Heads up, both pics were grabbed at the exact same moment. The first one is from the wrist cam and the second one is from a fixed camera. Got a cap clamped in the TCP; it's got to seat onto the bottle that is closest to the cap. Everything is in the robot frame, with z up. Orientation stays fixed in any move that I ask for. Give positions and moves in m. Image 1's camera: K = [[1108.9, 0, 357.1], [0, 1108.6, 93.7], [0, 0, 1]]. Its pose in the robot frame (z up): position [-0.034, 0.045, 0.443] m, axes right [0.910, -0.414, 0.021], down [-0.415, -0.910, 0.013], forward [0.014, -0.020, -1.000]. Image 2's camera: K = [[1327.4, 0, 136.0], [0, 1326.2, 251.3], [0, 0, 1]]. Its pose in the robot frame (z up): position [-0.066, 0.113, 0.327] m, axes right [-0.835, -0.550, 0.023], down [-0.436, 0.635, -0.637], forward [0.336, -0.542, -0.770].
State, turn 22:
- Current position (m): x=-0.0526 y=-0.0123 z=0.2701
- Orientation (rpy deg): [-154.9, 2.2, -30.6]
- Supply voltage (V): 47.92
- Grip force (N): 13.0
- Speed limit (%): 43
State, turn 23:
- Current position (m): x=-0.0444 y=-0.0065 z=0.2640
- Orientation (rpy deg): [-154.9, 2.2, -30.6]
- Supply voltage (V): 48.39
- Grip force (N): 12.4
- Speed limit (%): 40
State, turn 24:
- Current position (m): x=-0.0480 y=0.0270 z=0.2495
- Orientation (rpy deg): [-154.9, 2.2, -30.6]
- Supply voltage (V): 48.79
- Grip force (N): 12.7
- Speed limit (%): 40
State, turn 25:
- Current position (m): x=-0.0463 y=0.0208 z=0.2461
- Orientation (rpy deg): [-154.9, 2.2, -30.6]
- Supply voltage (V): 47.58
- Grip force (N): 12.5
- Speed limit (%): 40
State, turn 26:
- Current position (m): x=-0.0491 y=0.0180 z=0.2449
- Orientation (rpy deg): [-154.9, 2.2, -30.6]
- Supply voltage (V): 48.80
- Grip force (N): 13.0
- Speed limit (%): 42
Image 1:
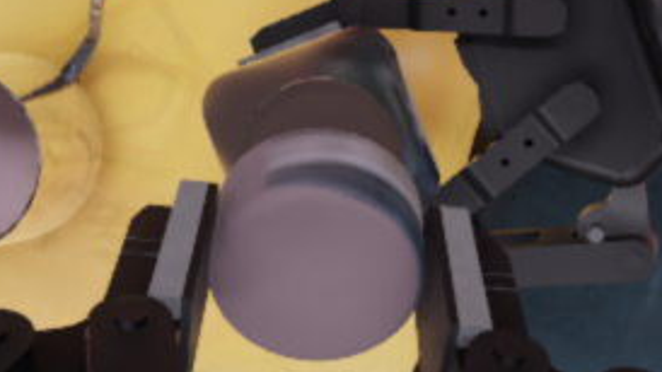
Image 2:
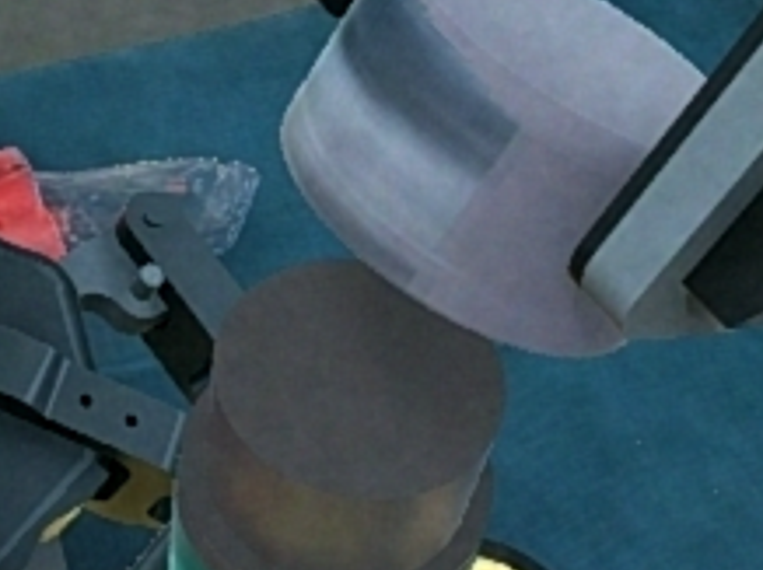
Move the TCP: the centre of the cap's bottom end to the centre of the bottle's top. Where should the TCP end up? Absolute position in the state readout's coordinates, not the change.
x=-0.0455 y=0.0253 z=0.2243
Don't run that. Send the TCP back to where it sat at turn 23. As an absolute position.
x=-0.0444 y=-0.0065 z=0.2640
